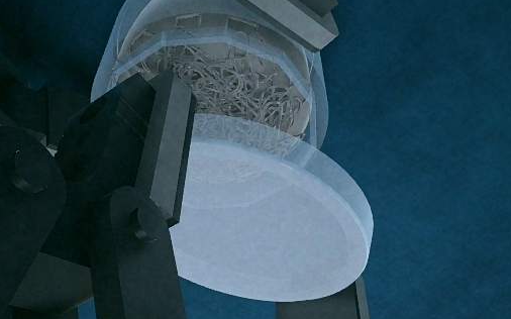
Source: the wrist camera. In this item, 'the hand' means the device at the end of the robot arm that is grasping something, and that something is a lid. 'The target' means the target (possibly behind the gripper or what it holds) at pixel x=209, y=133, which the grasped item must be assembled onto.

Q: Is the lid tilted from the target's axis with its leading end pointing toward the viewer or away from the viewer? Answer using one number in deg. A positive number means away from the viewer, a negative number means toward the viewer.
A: -11

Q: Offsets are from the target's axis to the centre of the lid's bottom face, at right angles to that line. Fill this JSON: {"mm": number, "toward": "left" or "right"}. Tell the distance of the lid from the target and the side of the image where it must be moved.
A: {"mm": 8.1, "toward": "left"}

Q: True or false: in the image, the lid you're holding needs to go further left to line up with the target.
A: True

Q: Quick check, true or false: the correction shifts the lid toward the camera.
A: True

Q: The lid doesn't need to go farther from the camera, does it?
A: No, it doesn't.

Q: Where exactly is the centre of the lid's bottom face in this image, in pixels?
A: [239, 208]

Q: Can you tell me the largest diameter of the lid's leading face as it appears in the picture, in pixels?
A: 270 px

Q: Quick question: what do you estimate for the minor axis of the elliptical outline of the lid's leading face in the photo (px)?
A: 148 px

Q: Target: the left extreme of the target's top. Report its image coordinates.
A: [97, 125]

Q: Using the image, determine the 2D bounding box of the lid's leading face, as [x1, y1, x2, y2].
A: [113, 113, 373, 278]

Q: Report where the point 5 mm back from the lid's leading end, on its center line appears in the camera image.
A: [233, 226]

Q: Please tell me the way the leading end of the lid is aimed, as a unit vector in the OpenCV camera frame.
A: [0.25, -0.78, 0.57]

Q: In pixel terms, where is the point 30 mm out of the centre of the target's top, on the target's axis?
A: [201, 222]

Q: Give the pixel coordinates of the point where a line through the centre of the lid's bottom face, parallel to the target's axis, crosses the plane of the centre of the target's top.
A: [241, 149]

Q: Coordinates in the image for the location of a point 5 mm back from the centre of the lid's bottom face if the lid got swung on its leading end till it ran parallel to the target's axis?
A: [238, 224]
